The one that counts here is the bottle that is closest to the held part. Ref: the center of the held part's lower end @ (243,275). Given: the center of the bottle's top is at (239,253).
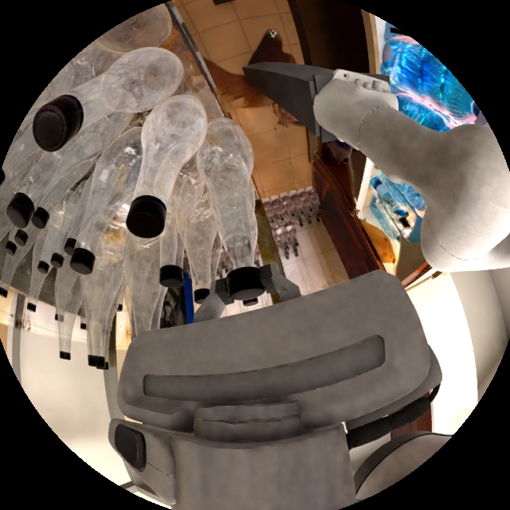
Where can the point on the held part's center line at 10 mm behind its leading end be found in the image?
(246,286)
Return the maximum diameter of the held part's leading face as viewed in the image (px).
36
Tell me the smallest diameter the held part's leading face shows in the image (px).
15
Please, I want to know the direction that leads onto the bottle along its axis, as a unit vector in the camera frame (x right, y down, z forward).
[-0.19, -0.85, 0.49]
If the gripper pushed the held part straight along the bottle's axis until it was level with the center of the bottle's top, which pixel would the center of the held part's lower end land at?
(238,246)
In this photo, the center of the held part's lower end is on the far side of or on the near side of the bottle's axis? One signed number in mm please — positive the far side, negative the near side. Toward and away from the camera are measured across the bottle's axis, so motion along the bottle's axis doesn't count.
-11.9
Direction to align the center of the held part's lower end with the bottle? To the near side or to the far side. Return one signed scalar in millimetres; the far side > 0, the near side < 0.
11.9
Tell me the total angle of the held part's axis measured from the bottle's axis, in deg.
0.4
